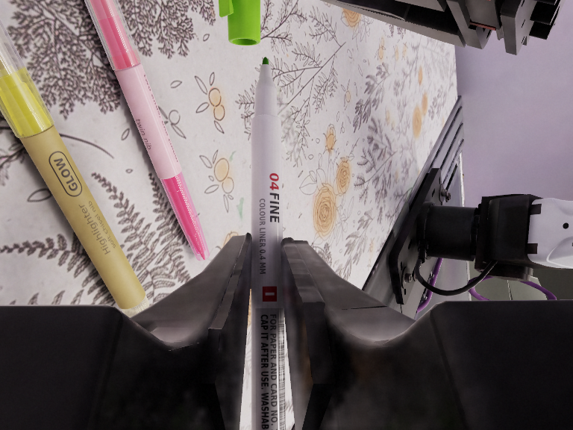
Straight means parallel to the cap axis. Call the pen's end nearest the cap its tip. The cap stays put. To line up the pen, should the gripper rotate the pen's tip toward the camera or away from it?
Rotate the tip 19° toward the camera.
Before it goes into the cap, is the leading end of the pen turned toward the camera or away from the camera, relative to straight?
away
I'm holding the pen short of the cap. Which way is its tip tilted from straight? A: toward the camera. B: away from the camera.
B
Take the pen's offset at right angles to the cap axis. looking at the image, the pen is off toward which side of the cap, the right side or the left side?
the right side
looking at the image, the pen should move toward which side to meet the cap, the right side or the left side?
the left side
